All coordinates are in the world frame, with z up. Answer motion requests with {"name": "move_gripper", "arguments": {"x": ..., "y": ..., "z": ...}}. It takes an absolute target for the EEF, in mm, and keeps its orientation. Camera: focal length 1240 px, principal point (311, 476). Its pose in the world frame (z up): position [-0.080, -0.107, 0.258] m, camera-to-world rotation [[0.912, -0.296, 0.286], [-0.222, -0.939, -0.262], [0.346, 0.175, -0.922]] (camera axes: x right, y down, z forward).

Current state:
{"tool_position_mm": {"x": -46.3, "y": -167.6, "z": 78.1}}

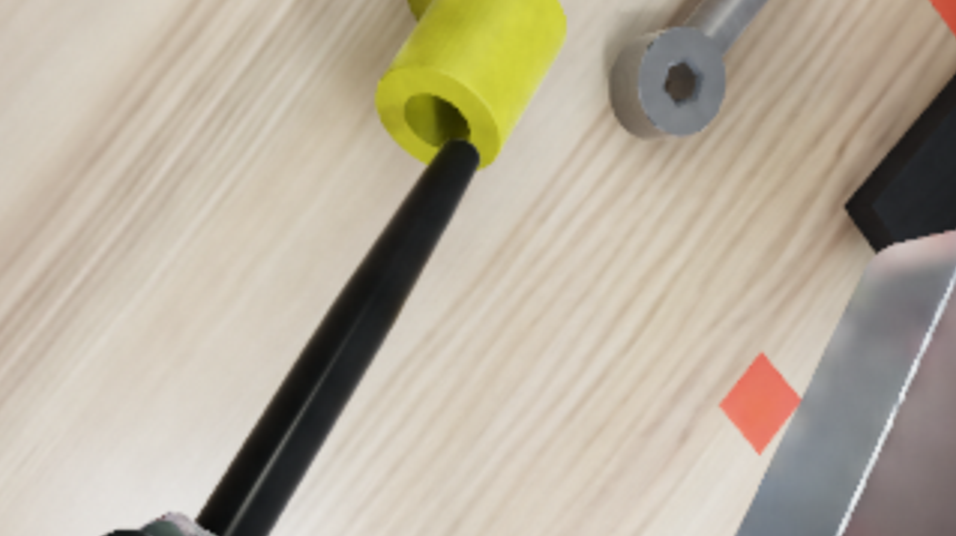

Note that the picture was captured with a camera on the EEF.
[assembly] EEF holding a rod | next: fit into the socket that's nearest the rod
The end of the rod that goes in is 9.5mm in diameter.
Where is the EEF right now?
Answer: {"x": -46.3, "y": -167.6, "z": 78.1}
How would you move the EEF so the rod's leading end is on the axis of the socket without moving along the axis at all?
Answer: {"name": "move_gripper", "arguments": {"x": -51.0, "y": -164.5, "z": 71.9}}
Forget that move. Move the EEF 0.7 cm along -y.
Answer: {"name": "move_gripper", "arguments": {"x": -46.3, "y": -174.6, "z": 78.1}}
